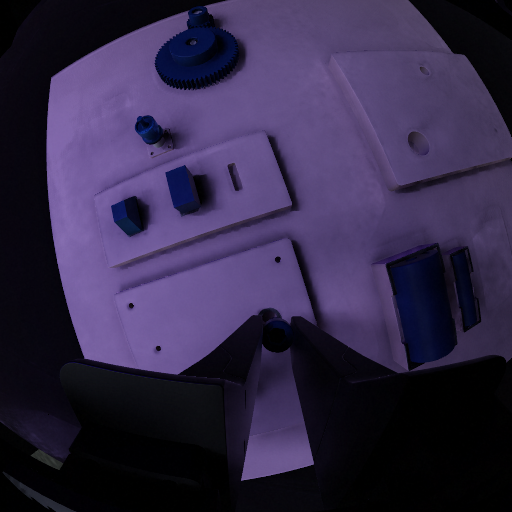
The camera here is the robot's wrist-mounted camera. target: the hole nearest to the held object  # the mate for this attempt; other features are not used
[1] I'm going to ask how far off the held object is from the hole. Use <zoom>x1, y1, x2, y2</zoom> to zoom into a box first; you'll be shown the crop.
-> <zoom>210, 260, 310, 360</zoom>
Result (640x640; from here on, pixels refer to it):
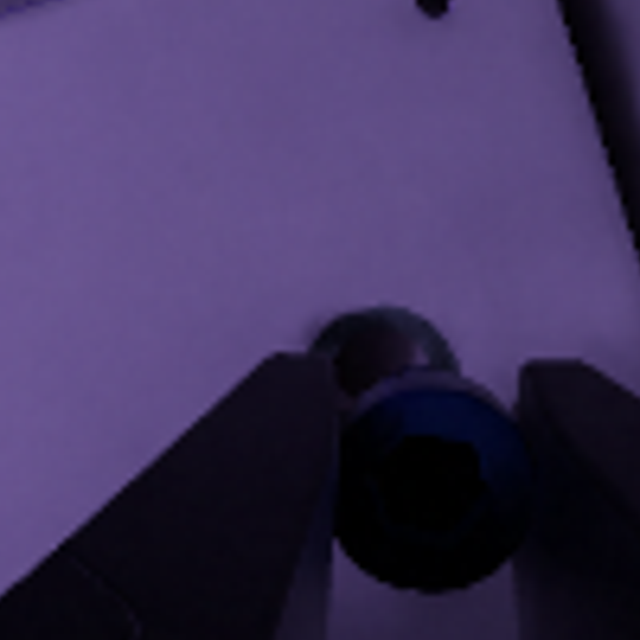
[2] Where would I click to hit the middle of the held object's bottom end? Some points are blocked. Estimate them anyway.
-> (419, 418)
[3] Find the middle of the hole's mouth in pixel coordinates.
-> (380, 379)
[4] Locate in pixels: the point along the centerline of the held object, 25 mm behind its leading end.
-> (429, 482)
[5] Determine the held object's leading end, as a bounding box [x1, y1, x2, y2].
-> [365, 365, 472, 470]
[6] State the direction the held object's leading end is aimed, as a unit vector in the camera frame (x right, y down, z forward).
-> [0.05, 0.11, 0.99]
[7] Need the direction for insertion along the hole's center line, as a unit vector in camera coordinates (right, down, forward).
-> [0.03, 0.04, 1.00]
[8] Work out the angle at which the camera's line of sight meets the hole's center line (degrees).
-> 12°
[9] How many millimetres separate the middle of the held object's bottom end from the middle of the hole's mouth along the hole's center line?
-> Can't tell exactly when looking along the axis: roughly 9 to 25 mm. A side view would settle it.
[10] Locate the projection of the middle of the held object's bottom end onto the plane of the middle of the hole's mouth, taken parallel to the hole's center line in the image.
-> (409, 372)
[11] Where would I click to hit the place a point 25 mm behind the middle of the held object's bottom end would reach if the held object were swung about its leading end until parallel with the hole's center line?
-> (438, 509)
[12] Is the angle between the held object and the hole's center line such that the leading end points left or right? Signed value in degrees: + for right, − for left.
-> 1
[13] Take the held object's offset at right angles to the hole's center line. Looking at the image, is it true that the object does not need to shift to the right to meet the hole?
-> Yes
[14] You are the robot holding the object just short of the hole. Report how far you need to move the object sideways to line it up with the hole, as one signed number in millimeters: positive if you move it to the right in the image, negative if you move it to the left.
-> -2.5 mm
